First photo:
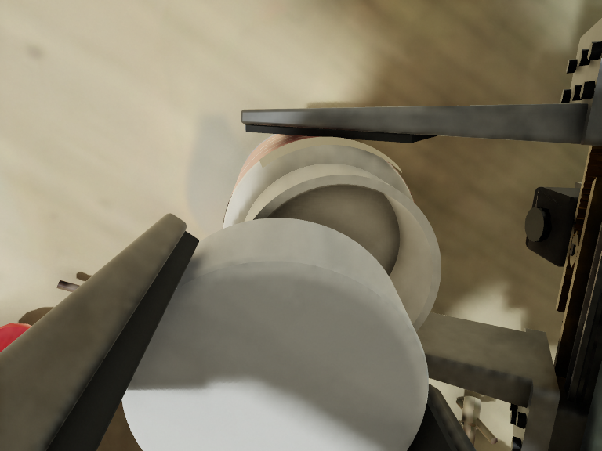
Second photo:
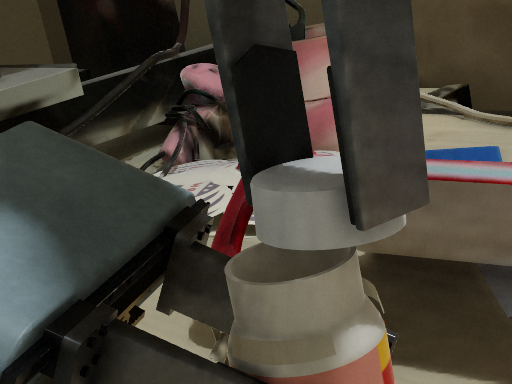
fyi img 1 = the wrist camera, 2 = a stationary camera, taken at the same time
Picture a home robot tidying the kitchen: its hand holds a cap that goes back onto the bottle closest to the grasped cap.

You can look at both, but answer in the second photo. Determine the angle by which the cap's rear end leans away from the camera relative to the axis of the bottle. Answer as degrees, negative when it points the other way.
2
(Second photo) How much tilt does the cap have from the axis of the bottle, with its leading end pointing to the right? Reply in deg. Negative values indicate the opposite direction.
-5
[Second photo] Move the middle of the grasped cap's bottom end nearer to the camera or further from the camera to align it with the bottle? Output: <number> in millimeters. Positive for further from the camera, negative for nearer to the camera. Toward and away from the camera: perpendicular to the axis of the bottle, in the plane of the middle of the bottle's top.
-5.1
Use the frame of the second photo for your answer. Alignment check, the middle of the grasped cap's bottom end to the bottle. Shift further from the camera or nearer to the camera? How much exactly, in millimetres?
nearer, 5.1 mm
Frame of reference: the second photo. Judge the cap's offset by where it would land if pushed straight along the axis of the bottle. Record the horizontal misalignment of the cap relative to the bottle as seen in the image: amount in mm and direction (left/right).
16.1 mm right
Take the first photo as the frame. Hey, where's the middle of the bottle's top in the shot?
(339, 279)
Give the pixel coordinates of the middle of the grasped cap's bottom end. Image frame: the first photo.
(279, 335)
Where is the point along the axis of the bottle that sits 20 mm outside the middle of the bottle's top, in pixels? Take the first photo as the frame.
(358, 322)
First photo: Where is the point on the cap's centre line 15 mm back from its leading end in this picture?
(276, 383)
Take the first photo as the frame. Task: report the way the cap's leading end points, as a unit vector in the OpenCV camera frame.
[-0.02, -0.32, 0.95]
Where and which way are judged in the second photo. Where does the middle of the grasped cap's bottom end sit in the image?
(330, 226)
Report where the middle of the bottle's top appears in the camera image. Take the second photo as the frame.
(289, 256)
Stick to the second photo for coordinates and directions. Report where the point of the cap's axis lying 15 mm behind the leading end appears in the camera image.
(326, 184)
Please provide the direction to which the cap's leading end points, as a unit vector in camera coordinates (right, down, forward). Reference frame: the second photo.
[0.11, 0.96, 0.24]
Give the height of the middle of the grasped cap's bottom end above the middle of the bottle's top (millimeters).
6.3 mm
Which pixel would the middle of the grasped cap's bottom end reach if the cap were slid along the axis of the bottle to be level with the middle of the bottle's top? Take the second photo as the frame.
(333, 243)
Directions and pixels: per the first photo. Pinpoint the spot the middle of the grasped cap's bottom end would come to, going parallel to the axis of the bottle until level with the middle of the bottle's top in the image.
(277, 321)
